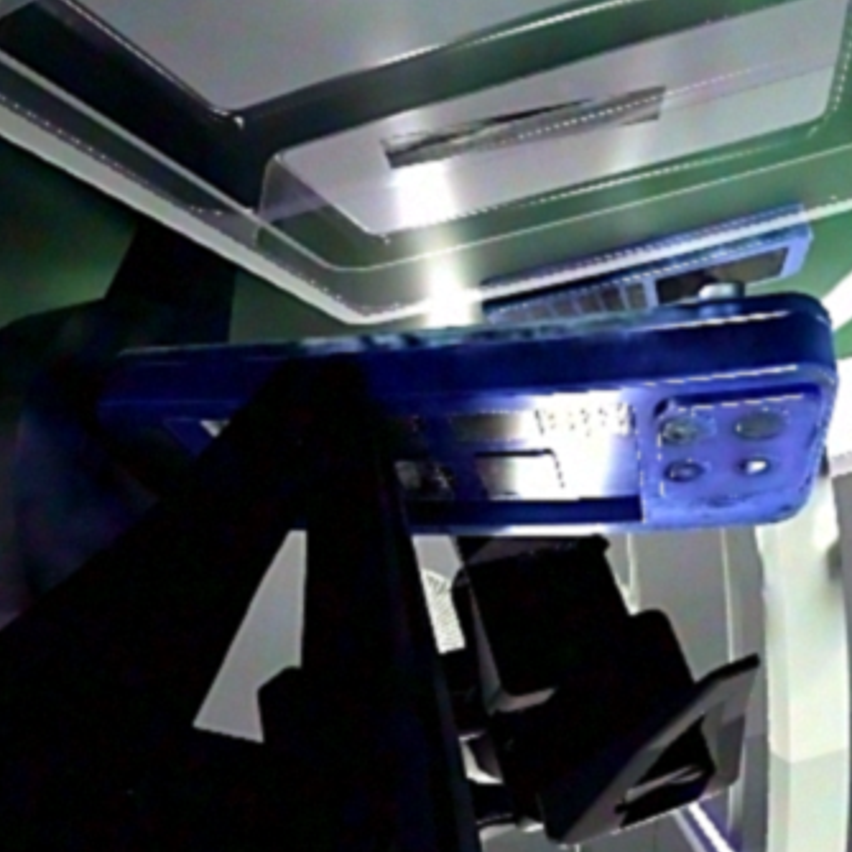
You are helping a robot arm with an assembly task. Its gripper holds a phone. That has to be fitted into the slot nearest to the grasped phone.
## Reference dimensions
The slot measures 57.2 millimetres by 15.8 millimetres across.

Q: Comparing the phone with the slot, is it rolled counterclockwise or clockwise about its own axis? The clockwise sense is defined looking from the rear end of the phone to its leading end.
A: Counterclockwise

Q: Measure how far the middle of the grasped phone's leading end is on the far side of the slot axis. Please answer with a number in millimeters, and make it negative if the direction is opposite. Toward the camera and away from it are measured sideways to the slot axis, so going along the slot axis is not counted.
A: -2.3

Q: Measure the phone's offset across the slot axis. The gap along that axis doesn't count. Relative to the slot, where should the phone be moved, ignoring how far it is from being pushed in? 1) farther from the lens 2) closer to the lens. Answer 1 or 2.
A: 1

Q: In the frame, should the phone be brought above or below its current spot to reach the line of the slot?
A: Below

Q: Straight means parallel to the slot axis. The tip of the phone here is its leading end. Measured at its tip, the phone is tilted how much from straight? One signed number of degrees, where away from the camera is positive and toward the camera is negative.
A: +2°

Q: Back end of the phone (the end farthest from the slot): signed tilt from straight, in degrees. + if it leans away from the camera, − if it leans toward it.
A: -2°

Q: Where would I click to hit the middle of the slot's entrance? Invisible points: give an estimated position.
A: (159, 498)

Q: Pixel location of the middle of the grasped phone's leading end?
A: (158, 446)

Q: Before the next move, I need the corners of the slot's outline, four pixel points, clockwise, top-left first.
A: (95, 395), (226, 524), (214, 583), (73, 463)

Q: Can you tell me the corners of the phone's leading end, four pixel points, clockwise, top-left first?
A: (108, 358), (216, 470), (201, 520), (85, 414)

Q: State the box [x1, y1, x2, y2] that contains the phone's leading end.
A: [85, 358, 216, 520]

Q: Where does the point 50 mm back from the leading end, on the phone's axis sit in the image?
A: (380, 446)

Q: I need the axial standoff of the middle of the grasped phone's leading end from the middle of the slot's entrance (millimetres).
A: 2.3 mm

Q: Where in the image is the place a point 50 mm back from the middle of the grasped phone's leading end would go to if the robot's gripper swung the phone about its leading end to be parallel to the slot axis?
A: (382, 416)

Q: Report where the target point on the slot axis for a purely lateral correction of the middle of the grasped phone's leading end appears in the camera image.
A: (168, 497)

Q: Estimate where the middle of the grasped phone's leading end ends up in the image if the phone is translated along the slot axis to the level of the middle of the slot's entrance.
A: (148, 447)
